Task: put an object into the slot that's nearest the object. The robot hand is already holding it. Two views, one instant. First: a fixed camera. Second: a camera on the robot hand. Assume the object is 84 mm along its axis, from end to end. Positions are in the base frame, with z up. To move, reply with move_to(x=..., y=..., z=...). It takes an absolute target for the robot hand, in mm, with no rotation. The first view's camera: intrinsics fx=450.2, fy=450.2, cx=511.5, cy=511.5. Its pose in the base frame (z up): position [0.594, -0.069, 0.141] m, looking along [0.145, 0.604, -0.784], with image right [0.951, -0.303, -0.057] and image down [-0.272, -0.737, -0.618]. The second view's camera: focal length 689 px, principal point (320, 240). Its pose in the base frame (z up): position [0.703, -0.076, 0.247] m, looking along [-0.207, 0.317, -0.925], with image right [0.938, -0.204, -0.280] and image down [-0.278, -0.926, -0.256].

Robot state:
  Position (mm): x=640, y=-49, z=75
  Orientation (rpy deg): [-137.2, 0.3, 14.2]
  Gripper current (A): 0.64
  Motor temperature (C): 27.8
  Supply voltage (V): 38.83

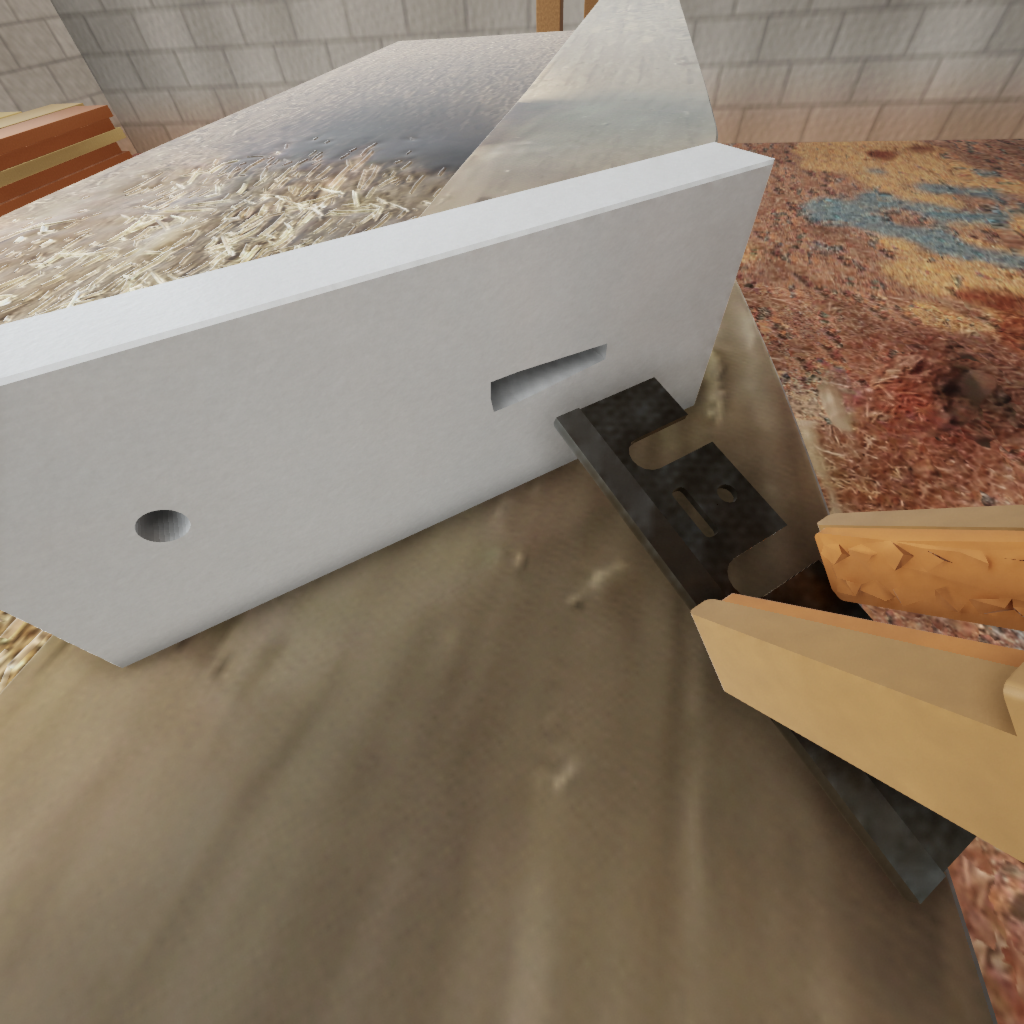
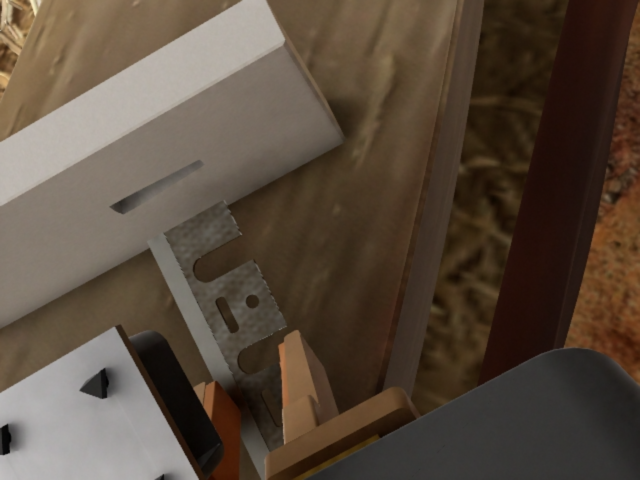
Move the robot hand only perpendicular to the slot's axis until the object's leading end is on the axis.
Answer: move_to(x=636, y=-50, z=75)
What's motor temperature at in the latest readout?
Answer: 27.8 C
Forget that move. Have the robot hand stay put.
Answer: move_to(x=640, y=-49, z=75)
